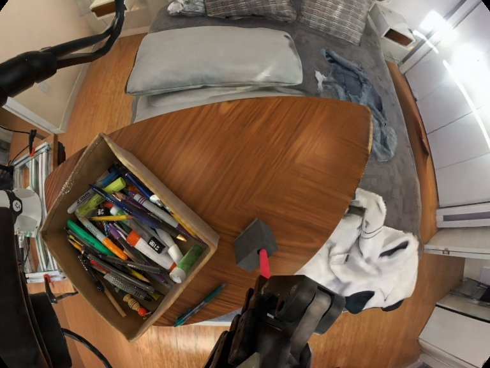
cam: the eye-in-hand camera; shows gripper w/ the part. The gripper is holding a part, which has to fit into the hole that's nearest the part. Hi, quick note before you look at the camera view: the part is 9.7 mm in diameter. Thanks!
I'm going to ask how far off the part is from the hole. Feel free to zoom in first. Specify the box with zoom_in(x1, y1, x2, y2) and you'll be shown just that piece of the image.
zoom_in(210, 190, 310, 290)
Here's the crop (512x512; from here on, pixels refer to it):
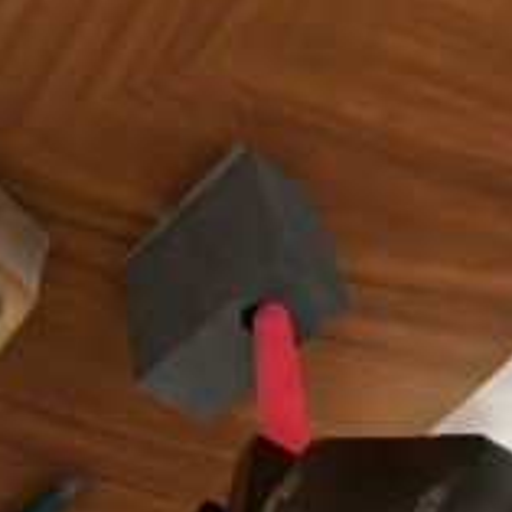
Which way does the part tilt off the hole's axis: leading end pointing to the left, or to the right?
Right
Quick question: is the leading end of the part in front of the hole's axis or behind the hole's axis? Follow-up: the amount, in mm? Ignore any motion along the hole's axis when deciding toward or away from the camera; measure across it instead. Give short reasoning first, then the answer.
Leading end at (270, 313), hole at (260, 317)
Gap along the axis ≈ 3.2 mm
Pushed straight in, it lands at (268, 305)
Its miss has a component of 9.4 px toward the viewer
Scale that way ≈ 2.89 px/mm
Offset = 9.4 / 2.89 = 3.3 mm
So: 3.3 mm in front
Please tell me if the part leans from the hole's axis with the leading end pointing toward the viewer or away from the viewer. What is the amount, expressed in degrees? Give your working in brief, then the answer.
If it were straight, the part would be seen about 42° from end-on
It's seen about 30° from end-on
Its tail end leans 42 - 30 = 12° toward the viewer, so its leading end points away from the viewer
So: 12 degrees away
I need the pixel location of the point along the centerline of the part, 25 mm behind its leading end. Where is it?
(276, 365)
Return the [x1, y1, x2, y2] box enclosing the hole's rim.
[240, 301, 280, 332]
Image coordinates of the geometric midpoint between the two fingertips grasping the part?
(262, 504)
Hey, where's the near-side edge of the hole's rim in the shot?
(256, 302)
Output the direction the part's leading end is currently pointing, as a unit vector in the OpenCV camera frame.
[0.02, -0.19, 0.98]
